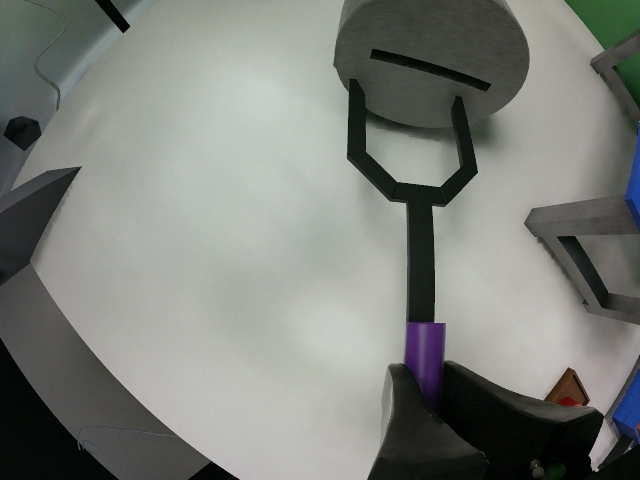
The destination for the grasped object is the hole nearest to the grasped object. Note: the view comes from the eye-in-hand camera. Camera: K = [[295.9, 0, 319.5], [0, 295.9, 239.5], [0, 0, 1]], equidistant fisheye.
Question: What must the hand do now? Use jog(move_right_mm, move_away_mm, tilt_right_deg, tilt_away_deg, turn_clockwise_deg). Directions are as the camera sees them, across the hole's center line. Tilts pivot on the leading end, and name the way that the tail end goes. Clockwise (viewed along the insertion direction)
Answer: jog(16.7, -11.4, -4, 0, 3)
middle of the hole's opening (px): x=434, y=69
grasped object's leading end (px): x=407, y=88
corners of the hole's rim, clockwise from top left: x=372, y=48, x=491, y=84, x=486, y=91, x=369, y=58
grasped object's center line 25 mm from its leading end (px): x=411, y=119
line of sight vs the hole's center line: 41.3°
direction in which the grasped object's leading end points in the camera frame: [0.07, -0.96, 0.27]
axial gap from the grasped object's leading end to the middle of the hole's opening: 3.6 mm
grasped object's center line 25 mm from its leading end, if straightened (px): x=409, y=119
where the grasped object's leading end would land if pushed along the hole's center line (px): x=407, y=84
